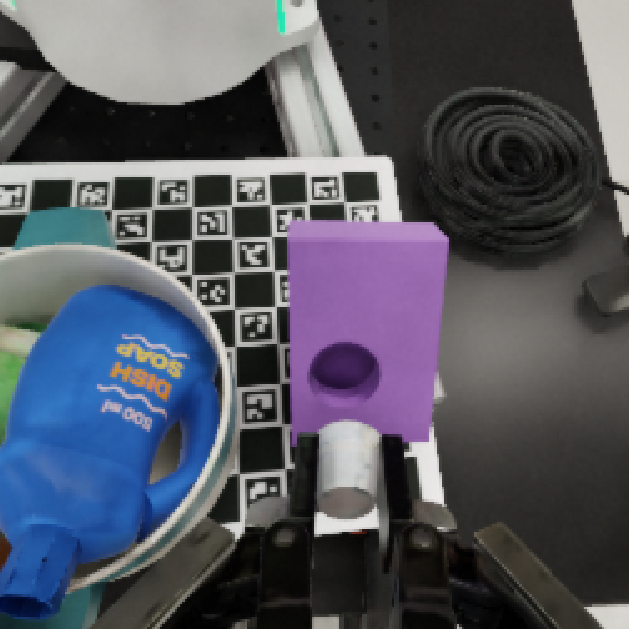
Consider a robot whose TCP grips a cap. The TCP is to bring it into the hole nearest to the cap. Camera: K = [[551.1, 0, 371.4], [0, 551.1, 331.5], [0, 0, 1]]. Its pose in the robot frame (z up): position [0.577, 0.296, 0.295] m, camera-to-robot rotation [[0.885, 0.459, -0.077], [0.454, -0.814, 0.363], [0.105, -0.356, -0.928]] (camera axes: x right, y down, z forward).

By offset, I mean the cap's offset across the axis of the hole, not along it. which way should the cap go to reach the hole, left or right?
right
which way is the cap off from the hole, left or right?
left
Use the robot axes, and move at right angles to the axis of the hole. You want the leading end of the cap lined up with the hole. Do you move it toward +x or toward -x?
-x
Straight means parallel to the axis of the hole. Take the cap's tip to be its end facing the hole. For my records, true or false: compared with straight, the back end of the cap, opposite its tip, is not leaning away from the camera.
False
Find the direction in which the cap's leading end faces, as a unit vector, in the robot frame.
[-0.37, 0.78, -0.50]
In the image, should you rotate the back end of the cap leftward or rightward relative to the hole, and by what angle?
Rightward, 6°
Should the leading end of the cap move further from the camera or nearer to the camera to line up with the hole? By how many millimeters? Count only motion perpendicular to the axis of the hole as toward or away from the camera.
15.0 mm nearer
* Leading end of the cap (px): (347, 443)
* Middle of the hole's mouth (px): (344, 376)
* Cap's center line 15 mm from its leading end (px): (347, 480)
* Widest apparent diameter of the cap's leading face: 71 px
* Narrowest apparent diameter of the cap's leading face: 47 px
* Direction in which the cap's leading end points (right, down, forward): [-0.02, -0.63, 0.78]
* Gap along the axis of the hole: 21.4 mm
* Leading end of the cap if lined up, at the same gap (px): (348, 406)
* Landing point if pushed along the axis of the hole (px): (343, 411)
